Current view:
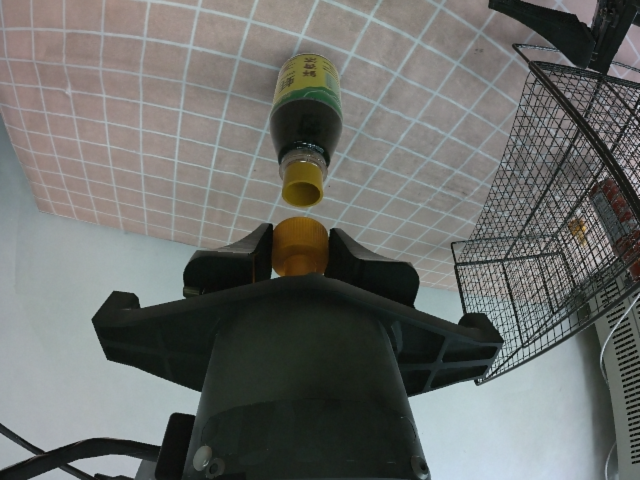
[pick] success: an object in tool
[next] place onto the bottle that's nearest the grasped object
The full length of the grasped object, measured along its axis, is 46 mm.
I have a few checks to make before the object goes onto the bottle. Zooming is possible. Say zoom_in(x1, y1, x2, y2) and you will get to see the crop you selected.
zoom_in(210, 130, 390, 310)
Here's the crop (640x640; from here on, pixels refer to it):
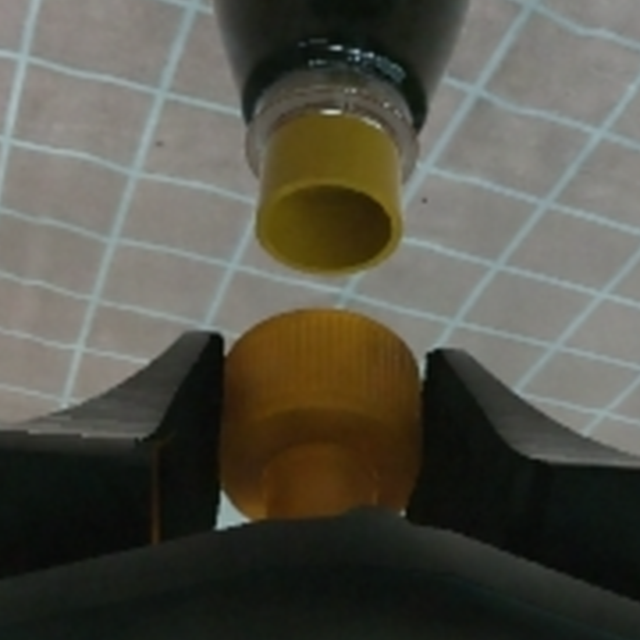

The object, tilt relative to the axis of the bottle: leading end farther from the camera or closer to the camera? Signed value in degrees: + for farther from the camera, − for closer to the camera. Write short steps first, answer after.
If it were straight, the object would be seen about 56° from end-on
It's seen about 44° from end-on
Its back end leans 56 - 44 = 12° closer to the camera, so its leading end points farther from the camera
So: +12

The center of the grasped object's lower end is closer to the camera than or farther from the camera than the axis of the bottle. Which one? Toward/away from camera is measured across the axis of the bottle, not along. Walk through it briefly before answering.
Leading end at (320, 383), bottle at (328, 229)
Gap along the axis ≈ 30.4 mm
Pushed straight on, it lands at (327, 235)
Its miss has a component of 6.4 px farther from the camera
Scale that way ≈ 3.86 px/mm
Offset = 6.4 / 3.86 = 1.7 mm
So: Farther

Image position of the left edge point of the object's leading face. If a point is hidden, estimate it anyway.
(220, 380)

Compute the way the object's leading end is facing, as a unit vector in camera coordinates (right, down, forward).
[-0.03, -0.69, 0.72]

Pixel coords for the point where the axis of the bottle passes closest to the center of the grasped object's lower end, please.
(322, 377)
